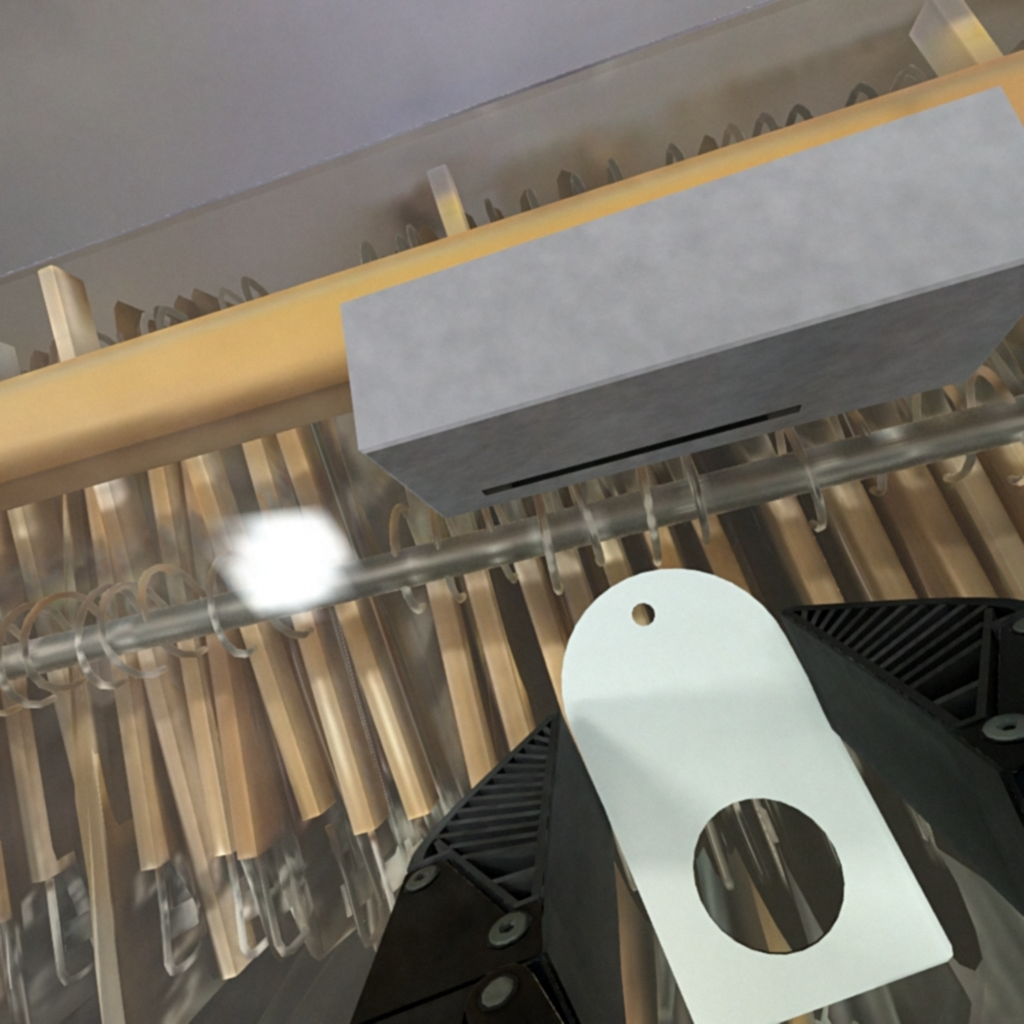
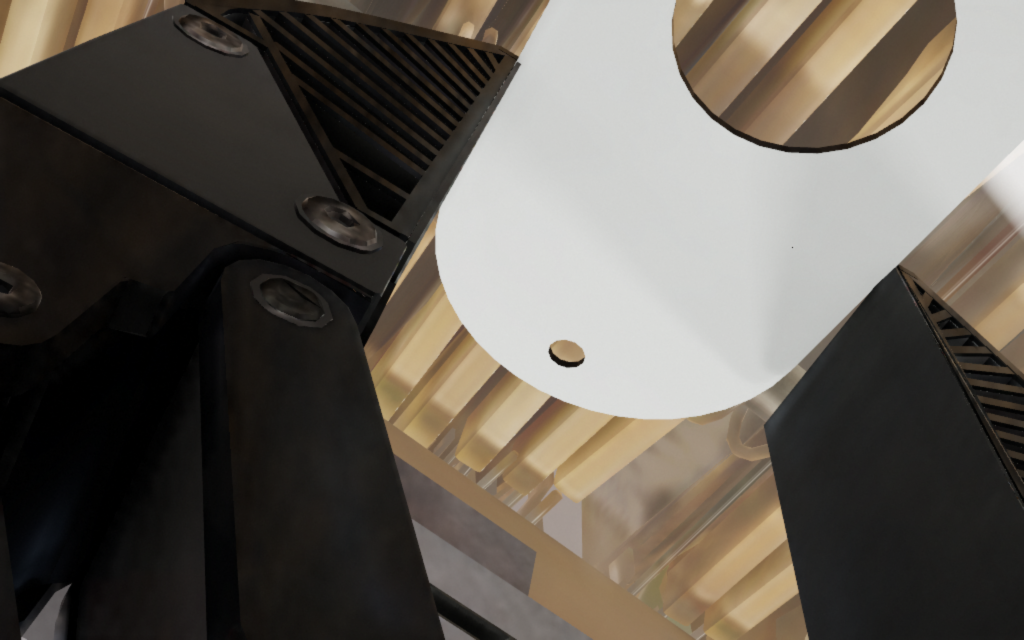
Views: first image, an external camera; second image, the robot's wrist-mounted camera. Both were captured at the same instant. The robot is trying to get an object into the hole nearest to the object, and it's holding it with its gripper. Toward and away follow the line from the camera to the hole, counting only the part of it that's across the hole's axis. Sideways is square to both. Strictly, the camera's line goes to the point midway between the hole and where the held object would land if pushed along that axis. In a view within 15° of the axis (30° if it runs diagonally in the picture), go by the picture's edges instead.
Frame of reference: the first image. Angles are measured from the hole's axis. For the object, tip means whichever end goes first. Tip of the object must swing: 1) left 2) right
2
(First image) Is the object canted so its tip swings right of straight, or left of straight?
Left
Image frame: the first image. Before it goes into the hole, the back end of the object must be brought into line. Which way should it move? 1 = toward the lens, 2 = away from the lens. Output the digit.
1
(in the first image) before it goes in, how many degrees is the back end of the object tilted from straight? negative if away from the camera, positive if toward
-3°
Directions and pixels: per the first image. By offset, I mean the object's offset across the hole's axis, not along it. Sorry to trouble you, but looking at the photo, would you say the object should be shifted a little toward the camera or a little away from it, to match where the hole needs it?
toward
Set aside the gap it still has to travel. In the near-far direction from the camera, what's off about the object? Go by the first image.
It's too far from the camera.
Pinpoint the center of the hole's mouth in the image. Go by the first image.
x=635, y=452
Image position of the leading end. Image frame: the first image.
x=626, y=579
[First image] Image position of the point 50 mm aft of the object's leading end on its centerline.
x=731, y=799
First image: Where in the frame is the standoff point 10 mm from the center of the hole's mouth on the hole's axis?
x=648, y=499
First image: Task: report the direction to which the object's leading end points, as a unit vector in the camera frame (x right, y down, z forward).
[-0.38, -0.88, 0.30]
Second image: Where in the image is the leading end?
x=540, y=387
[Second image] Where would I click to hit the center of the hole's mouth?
x=358, y=549
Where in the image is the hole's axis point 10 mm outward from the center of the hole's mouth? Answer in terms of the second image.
x=394, y=524
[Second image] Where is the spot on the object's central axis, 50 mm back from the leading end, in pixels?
x=731, y=135
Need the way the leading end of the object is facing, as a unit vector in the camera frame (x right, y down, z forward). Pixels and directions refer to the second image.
[-0.41, 0.60, 0.68]
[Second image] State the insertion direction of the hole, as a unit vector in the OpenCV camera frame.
[-0.56, 0.47, 0.68]
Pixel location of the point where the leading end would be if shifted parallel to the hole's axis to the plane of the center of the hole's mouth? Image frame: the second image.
x=468, y=439
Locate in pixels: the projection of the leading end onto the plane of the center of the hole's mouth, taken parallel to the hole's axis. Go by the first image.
x=607, y=501
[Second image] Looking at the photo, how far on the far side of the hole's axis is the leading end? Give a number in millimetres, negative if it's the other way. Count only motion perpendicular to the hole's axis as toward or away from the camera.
+27.7
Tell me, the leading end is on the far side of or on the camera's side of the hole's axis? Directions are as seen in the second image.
Far side
